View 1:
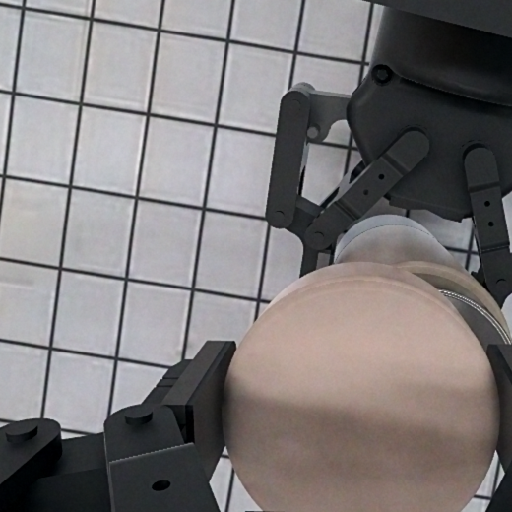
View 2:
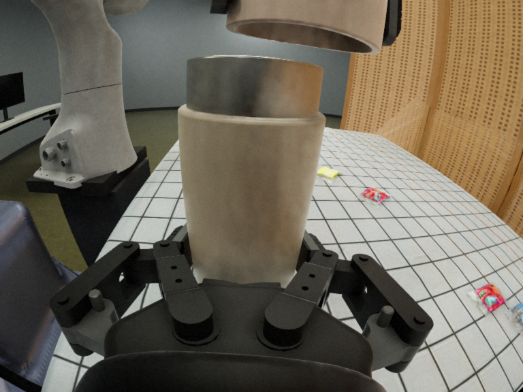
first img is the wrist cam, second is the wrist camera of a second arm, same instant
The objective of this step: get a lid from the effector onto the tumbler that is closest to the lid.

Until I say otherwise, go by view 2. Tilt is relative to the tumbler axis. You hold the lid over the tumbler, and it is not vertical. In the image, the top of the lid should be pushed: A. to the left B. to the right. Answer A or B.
A

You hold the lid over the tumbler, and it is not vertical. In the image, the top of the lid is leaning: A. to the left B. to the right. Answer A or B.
B

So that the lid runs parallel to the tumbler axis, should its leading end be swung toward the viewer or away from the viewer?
toward

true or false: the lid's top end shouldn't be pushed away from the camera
false

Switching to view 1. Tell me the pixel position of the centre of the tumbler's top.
[422, 383]

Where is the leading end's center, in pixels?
[360, 379]

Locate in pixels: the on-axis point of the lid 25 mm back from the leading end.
[359, 416]

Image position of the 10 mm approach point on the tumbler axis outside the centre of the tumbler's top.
[426, 397]

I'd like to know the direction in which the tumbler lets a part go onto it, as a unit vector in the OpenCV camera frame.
[0.01, -0.07, 1.00]

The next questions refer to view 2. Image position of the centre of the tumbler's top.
[255, 61]

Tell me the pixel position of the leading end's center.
[303, 37]

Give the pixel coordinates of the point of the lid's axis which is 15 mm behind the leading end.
[307, 5]

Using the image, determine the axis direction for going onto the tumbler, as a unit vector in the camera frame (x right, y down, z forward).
[-0.07, 0.87, 0.49]

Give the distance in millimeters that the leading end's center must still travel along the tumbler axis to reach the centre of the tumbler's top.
12.3 mm

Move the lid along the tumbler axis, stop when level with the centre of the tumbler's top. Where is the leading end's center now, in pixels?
[300, 65]

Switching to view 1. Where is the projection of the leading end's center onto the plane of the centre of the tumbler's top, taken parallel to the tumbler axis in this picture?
[360, 363]

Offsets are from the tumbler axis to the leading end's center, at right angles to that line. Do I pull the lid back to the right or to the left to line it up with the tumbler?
right

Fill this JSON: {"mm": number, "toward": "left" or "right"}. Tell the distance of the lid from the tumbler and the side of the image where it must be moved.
{"mm": 16.7, "toward": "right"}
